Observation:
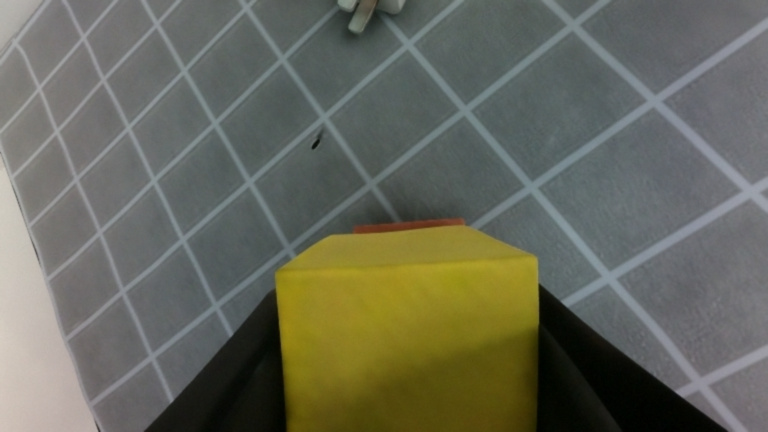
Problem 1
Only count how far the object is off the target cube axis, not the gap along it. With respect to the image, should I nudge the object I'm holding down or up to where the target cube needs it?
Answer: up
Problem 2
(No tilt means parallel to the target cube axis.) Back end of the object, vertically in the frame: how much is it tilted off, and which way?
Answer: 8°, down
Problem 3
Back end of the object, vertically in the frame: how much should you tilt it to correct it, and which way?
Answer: 8°, up
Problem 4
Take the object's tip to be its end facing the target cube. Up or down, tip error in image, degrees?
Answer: Up 8°
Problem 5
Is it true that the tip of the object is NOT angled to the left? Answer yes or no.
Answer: no
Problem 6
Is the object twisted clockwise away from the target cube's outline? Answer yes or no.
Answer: Yes
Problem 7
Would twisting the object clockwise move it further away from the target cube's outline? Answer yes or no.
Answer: Yes
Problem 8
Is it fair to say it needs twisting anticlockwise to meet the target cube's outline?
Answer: Yes
